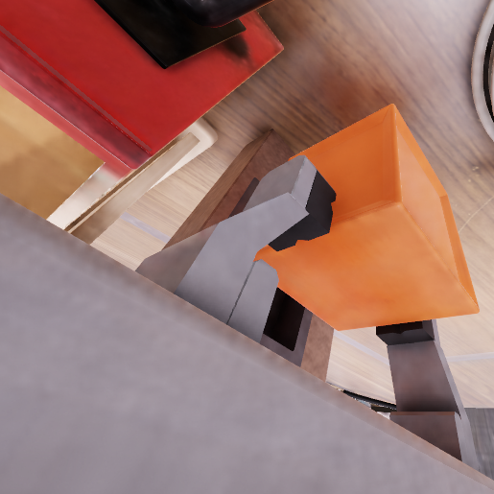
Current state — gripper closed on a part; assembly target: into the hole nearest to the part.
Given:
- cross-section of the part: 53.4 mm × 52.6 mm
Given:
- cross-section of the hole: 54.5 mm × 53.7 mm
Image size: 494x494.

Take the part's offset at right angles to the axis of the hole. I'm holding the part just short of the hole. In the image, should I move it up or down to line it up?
down
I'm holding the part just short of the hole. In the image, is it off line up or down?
up
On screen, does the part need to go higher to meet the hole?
No
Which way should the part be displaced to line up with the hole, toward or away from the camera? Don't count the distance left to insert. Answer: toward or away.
away
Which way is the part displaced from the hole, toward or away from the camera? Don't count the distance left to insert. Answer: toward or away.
toward
